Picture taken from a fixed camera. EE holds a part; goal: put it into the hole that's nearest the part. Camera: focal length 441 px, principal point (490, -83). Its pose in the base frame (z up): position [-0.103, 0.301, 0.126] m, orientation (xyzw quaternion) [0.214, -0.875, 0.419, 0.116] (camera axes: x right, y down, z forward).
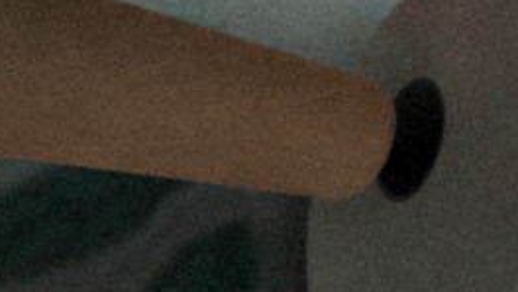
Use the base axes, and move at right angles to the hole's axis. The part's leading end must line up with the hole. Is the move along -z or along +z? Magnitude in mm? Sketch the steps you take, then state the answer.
Move down in the image ≈ -1.6 mm, along [-0.21, 0.90, -0.37]
Move farther from the camera ≈ 3.9 mm, along [0.48, -0.24, -0.85]
z: -1.6 × -0.37 + 3.9 × -0.85 = -2.7 mm
Final answer: 2.7 mm -z

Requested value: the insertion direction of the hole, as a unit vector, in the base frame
[-0.85, -0.35, -0.38]

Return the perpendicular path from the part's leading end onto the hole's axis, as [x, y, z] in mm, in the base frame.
[2.2, -2.4, -2.7]

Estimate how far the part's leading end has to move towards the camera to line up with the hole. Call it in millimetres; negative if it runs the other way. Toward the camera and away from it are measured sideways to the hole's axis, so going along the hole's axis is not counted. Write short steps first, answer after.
Leading end at (379, 140), hole at (408, 135)
Gap along the axis ≈ 7.4 mm
Pushed straight in, it lands at (419, 150)
Its miss has a component of 14.0 px closer to the camera
Scale that way ≈ 3.61 px/mm
Offset = 14.0 / 3.61 = 3.9 mm
Final answer: -3.9

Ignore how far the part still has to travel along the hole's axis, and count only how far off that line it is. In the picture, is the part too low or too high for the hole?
It's too low in the picture.

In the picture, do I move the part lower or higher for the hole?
Move it higher in the picture.
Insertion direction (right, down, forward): [0.70, 0.47, 0.54]
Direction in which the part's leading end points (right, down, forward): [0.70, 0.46, 0.54]
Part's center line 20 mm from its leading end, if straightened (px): (241, 108)
